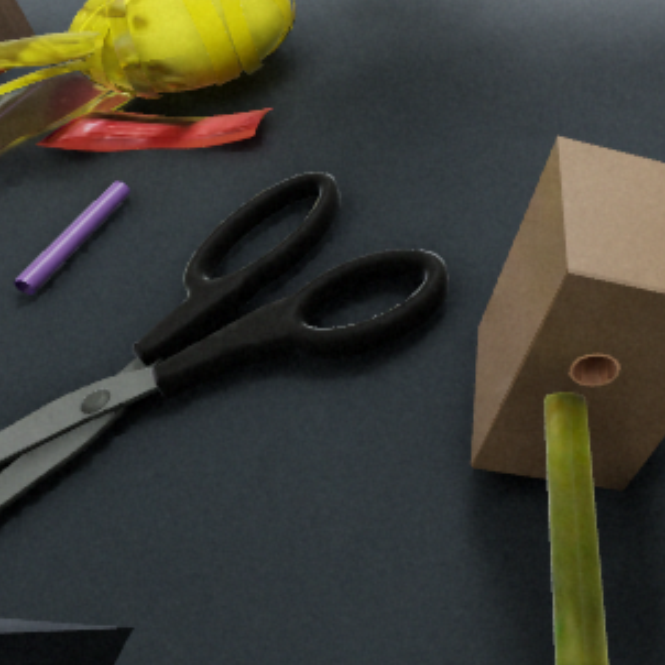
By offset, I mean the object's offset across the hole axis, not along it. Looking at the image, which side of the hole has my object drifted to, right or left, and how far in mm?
Left, 5.9 mm
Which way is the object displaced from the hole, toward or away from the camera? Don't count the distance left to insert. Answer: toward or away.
toward
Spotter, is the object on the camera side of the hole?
Yes
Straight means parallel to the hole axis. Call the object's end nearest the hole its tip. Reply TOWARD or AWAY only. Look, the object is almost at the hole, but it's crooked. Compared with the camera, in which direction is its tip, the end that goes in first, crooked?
TOWARD
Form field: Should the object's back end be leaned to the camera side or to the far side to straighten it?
The back end should be leaned 7° to the camera side.
